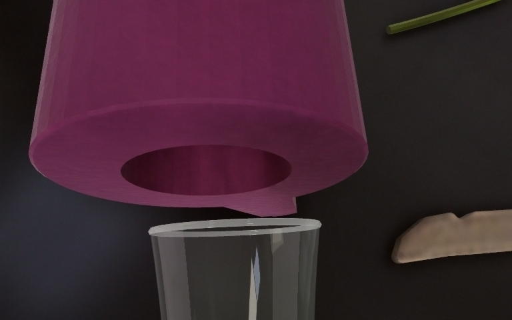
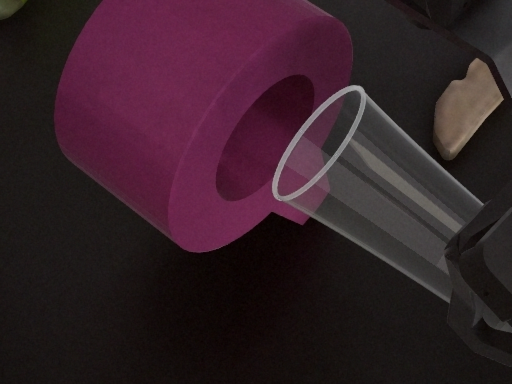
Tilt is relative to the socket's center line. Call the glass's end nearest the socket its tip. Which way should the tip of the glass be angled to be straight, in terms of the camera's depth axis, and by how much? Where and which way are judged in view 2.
Away from the camera, 4°
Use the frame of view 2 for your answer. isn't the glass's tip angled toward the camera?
yes
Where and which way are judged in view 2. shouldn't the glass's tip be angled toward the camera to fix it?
no
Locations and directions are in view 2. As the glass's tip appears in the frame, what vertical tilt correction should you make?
Tip tilted down
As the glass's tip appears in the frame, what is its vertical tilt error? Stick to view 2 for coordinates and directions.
Tip tilted up
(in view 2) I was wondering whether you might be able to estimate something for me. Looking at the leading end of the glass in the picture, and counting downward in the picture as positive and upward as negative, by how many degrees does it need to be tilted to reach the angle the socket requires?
+3°
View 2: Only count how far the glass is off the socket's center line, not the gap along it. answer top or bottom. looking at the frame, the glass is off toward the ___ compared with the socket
top
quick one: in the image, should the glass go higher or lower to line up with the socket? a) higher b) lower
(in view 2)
b
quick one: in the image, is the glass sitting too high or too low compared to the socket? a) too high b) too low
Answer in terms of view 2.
a
